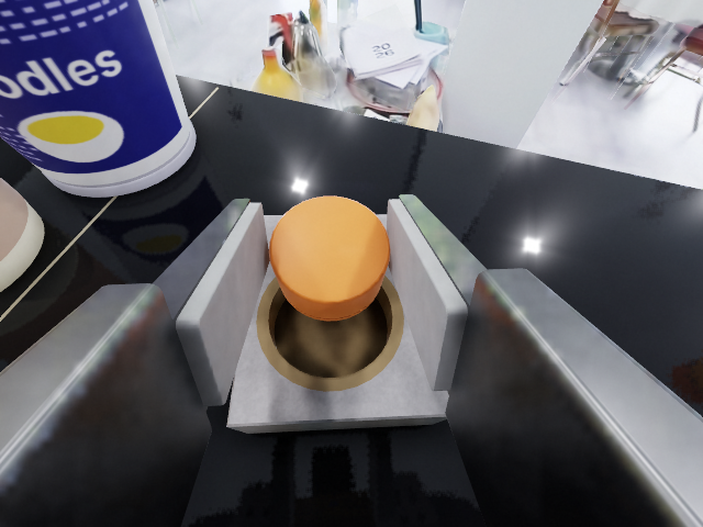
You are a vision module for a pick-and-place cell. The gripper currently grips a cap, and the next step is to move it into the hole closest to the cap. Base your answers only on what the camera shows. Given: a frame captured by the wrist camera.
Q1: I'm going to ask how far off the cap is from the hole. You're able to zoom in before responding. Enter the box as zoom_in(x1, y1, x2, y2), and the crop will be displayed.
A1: zoom_in(210, 120, 510, 420)
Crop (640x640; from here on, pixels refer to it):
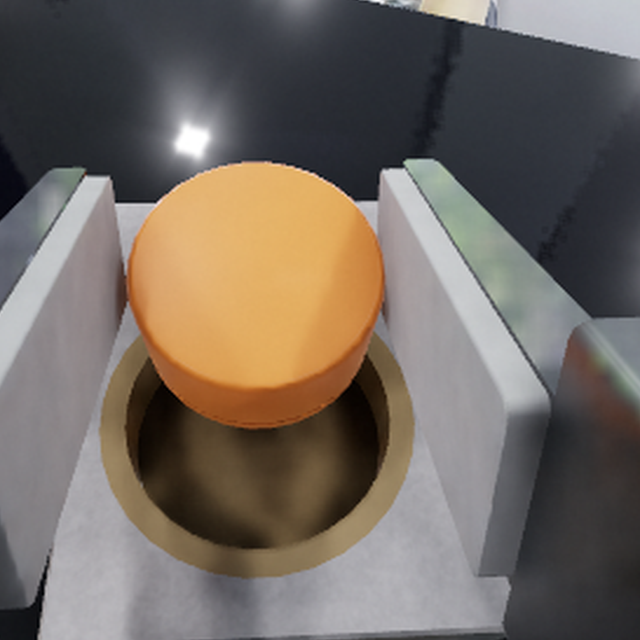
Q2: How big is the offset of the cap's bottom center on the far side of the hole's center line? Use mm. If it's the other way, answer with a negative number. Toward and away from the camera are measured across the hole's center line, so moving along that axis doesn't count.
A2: 13
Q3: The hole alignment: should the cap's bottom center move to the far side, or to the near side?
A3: Near side
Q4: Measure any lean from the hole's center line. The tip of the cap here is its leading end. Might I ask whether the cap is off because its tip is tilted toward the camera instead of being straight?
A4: No
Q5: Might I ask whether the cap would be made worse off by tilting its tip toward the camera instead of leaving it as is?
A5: No
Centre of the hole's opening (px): (259, 413)
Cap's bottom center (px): (259, 320)
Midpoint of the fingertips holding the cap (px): (249, 235)
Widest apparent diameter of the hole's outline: 265 px
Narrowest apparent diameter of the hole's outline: 245 px
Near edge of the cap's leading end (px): (260, 429)
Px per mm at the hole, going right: 7.1
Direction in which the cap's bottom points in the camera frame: [-0.05, 0.40, 0.92]
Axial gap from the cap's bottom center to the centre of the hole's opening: 5 mm
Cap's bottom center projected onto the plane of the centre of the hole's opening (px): (259, 335)
